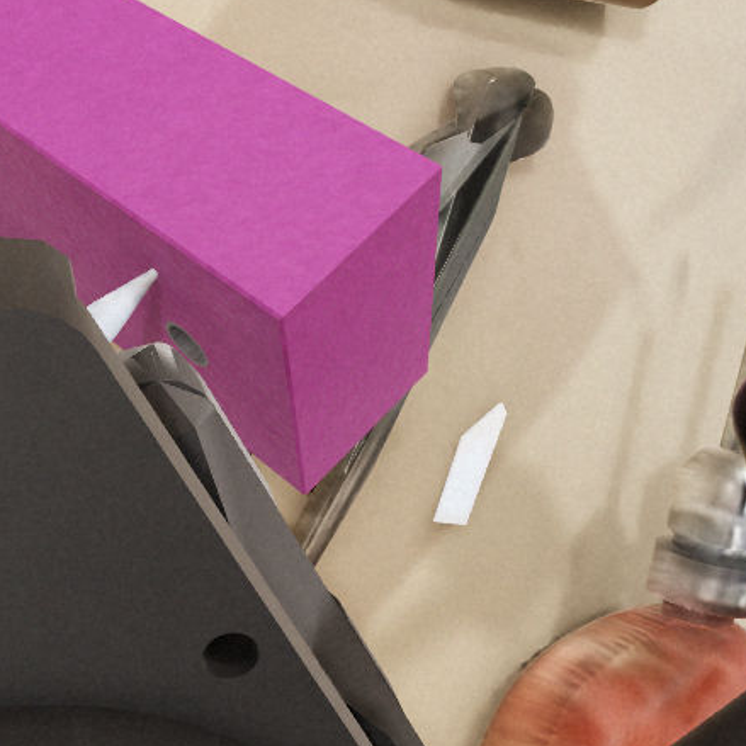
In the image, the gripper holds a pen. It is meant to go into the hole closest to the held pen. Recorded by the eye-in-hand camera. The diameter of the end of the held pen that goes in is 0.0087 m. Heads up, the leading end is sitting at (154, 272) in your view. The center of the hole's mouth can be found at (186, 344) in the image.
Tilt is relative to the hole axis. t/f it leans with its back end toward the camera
true
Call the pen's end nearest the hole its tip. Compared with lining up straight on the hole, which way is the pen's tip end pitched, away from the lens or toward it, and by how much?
Away from the lens, 7°
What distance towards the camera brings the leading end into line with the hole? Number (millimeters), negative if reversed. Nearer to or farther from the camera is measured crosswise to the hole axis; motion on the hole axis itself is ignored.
-15.9
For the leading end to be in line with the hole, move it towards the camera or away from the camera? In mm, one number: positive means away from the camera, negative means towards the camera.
15.9
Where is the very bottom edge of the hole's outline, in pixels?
(203, 363)
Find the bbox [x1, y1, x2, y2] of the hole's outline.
[169, 325, 204, 363]
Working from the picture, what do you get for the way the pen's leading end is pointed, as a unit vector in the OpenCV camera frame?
[0.68, -0.64, 0.36]
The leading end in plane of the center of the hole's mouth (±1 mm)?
yes
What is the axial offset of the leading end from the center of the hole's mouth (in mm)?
0.4
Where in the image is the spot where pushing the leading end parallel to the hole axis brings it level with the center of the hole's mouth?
(156, 271)
